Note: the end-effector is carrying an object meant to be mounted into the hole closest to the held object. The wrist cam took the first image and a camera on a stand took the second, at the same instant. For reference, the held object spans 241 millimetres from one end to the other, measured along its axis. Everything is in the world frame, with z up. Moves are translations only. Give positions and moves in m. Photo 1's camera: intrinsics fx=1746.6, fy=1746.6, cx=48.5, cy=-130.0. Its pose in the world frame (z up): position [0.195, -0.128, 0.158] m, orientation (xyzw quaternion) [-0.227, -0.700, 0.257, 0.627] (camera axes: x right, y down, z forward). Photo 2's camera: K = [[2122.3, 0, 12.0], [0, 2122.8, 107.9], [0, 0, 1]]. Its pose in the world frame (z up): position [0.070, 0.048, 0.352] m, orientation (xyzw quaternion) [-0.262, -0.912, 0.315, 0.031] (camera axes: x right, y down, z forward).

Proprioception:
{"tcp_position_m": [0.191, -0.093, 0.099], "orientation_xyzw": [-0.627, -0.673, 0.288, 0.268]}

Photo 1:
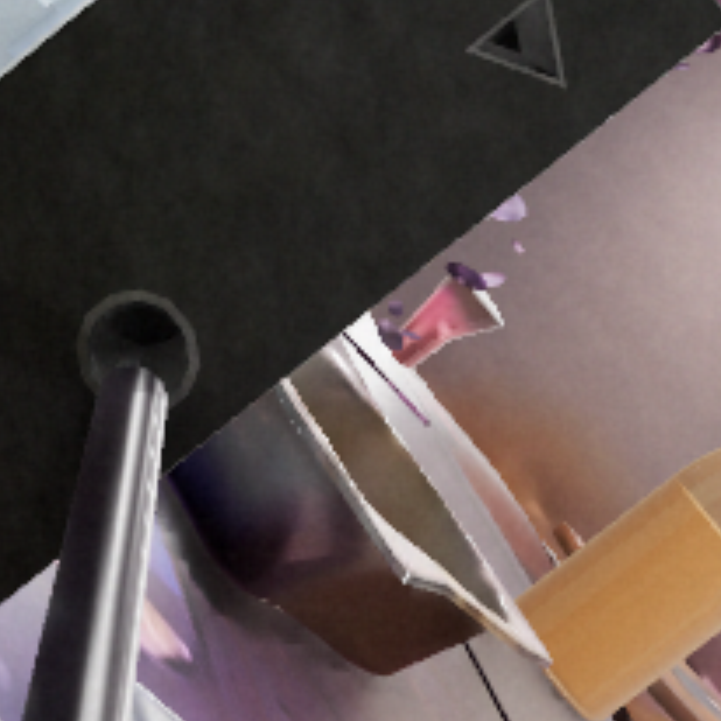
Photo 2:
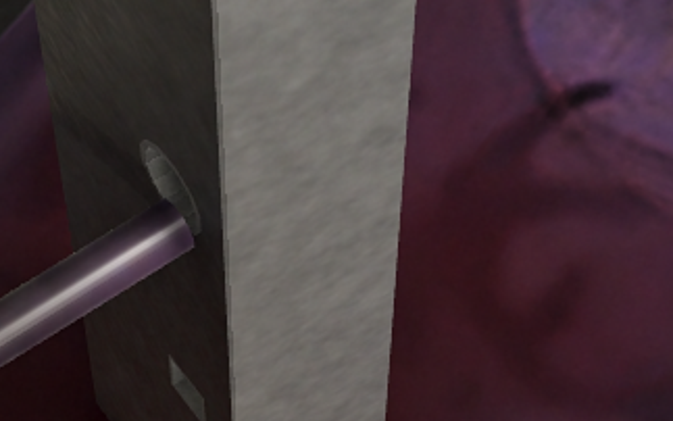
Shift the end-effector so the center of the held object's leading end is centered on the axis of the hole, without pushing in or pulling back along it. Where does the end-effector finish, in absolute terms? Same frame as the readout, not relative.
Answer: [0.191, -0.096, 0.103]
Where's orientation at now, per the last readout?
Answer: [-0.627, -0.673, 0.288, 0.268]
